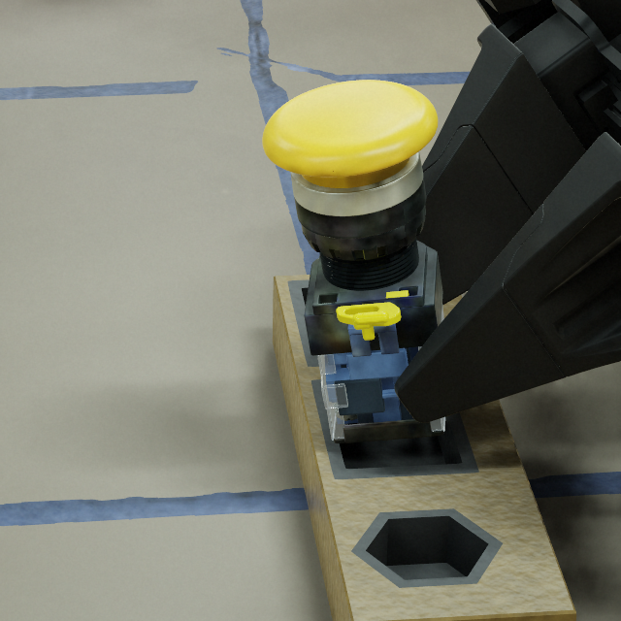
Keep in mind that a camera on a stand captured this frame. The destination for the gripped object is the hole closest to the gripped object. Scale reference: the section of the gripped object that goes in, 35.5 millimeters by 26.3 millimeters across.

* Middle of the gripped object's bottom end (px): [391, 401]
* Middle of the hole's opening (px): [392, 424]
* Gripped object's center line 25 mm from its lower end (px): [377, 311]
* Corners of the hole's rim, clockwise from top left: [325, 388], [436, 383], [462, 463], [345, 469]
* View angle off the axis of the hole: 59°
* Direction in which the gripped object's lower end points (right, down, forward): [0.15, 0.84, 0.51]
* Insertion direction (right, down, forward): [-0.02, 0.88, 0.48]
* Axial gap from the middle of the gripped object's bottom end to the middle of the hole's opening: 6.1 mm
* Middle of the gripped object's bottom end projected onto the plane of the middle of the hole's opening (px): [391, 423]
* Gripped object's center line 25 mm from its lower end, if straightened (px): [395, 307]
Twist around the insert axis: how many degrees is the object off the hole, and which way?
11°, clockwise
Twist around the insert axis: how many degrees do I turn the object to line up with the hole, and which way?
11°, counterclockwise
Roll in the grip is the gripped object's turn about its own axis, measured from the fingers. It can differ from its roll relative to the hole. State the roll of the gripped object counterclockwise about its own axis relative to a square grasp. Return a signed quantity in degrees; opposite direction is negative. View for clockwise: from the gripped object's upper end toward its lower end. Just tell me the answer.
-19
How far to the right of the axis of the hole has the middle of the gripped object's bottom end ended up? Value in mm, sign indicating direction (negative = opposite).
-0.3
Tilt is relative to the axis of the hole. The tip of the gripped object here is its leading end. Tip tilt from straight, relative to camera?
3° away from the camera.
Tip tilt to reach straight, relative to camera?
3° toward the camera.
